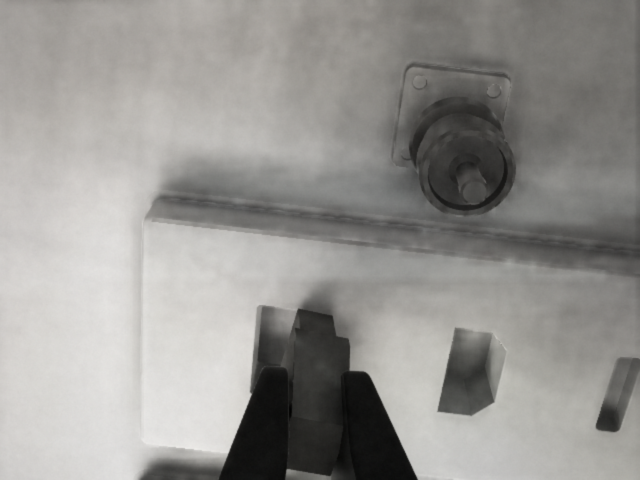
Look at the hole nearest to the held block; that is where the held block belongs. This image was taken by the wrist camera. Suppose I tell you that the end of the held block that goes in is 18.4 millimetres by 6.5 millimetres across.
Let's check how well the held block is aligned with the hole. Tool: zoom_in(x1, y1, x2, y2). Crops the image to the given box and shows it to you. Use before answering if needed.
zoom_in(200, 260, 410, 470)
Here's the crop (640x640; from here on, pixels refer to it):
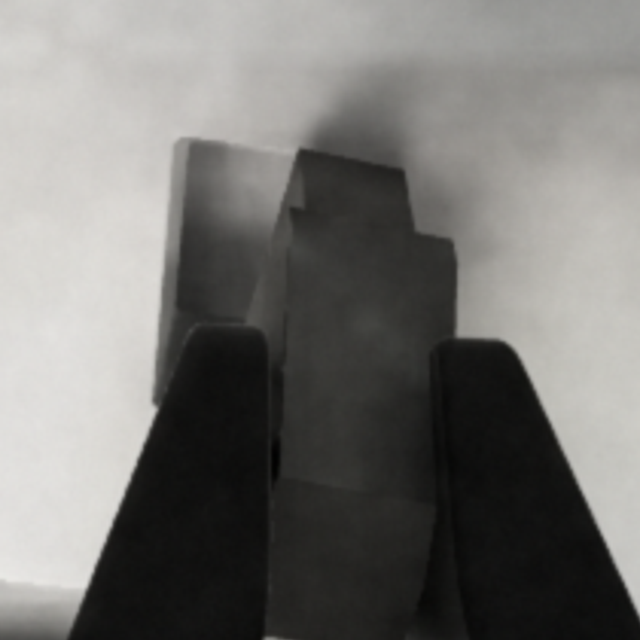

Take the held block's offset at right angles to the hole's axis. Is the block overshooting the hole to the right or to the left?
right

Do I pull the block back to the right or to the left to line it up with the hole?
left

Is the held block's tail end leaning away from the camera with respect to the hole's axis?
no

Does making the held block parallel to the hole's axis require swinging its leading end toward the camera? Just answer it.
yes

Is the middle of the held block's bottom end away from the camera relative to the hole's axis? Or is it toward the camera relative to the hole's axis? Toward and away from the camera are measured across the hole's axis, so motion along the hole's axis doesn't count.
toward

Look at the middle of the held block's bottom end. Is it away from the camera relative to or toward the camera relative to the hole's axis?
toward

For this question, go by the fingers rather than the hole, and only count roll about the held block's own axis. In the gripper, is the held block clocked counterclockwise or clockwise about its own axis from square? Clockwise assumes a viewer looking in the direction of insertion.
clockwise

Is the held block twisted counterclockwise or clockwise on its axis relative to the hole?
clockwise

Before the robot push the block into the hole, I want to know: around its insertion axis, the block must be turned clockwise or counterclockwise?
Counterclockwise

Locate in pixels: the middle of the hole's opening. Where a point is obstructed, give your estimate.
(225, 283)

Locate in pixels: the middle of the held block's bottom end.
(310, 289)

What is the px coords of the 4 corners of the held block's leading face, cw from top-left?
(298, 147), (405, 169), (322, 423), (220, 404)

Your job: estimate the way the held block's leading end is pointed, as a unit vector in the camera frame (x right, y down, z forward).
[-0.08, -0.41, 0.91]

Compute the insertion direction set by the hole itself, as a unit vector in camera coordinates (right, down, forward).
[0.05, -0.42, 0.91]

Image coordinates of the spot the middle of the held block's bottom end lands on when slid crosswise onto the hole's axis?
(223, 293)

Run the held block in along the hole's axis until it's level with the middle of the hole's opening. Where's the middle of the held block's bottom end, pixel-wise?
(312, 279)

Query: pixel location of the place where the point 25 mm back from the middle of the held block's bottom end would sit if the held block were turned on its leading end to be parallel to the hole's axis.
(277, 563)
